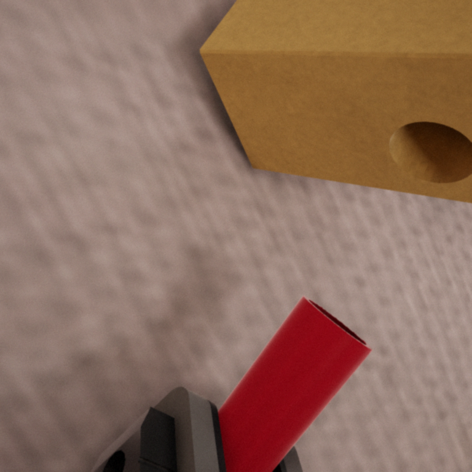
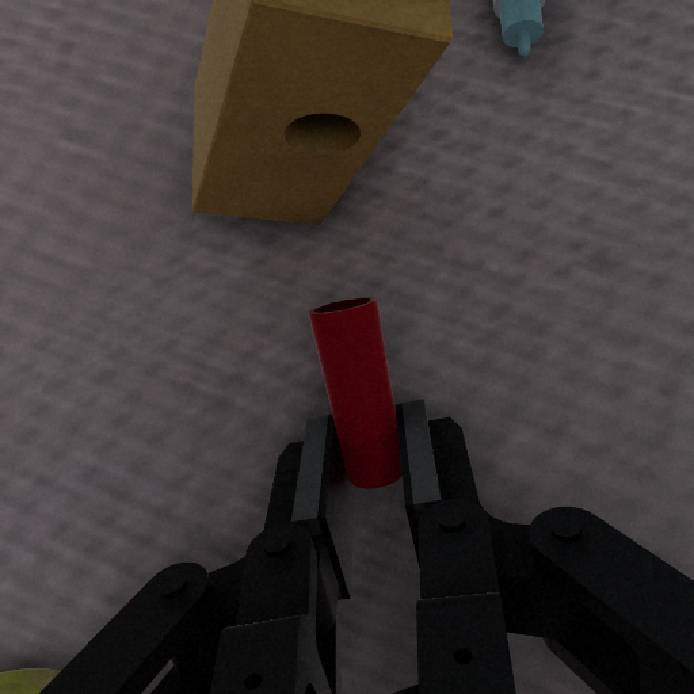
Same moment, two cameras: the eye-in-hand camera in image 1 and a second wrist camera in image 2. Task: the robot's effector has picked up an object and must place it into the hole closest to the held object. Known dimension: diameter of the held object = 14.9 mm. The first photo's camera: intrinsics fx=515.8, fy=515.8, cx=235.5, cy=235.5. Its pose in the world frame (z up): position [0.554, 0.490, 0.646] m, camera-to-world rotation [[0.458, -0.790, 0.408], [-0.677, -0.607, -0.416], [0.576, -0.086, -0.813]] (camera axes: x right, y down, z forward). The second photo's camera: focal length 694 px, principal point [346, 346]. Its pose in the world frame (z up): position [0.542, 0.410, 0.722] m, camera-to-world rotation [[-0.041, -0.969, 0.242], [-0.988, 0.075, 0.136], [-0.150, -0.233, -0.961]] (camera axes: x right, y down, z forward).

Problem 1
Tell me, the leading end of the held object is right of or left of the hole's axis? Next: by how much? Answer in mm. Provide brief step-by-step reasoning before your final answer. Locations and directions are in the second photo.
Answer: Leading end at [342, 305], hole at [322, 134]
Gap along the axis ≈ 37.0 mm
Pushed straight in, it lands at [336, 150]
Its miss has a component of 12.7 px right
Scale that way ≈ 4.48 px/mm
Offset = 12.7 / 4.48 = 2.8 mm
=> Right, 2.8 mm
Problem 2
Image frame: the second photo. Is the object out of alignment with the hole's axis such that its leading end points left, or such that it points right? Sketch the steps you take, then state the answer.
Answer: Leading end at [342, 305]
30 mm back along its center line: [368, 434]
If it were straight, that would be at [348, 445]
The difference has a component of 22.7 px right
At about 4.66 px/mm, that's 22.7 / 4.66 = 4.9 mm
Its back end leans asin(4.9 / 30) = 9° that way, so its leading end points left
=> Left
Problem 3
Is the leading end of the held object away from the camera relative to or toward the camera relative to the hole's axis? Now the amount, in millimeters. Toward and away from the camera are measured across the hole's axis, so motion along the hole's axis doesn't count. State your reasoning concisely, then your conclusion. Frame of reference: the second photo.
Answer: The second photo: leading end at [342, 305], hole at [322, 134]
The first photo: leading end at [337, 321], hole at [431, 154]
Let g be the gap along the axis, d the offset away from the second photo's camera, and s the offset to the right in the second photo
s ≈ 2.8 mm
In the second photo it looks 35.2 mm out along the axis: 0.86 g + 0.52 d - 0.01 s = 35.2
In the first photo it looks -3.8 mm across the axis (right is positive): -0.81 d + 0.59 s = -3.8
Solving: g = 36.9 mm, d = 6.7 mm
=> Away, 6.7 mm
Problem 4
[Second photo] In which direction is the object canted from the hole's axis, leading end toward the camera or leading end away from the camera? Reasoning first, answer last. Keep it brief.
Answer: If it were straight, the object would be seen about 73° from end-on
It's seen about 99° from end-on
Its back end leans 99 - 73 = 26° away from the camera, so its leading end points toward the camera
=> Toward
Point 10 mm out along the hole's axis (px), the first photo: [415, 193]
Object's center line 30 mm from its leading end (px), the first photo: [234, 454]
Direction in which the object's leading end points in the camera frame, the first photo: [0.60, -0.80, -0.05]
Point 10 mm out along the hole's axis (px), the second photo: [324, 176]
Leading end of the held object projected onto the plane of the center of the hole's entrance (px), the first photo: [405, 167]
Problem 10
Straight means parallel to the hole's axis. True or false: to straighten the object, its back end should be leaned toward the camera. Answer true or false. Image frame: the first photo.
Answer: true
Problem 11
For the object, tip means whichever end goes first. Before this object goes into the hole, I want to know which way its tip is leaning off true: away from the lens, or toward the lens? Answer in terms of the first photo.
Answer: Toward the lens
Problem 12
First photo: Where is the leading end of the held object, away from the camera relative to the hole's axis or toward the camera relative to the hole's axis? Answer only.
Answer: Away
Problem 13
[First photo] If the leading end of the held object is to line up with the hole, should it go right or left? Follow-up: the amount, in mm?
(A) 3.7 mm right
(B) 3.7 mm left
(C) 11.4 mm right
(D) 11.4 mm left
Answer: A
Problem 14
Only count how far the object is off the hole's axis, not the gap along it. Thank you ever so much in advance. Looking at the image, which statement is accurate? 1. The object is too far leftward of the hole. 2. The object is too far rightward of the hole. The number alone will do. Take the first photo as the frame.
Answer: 1
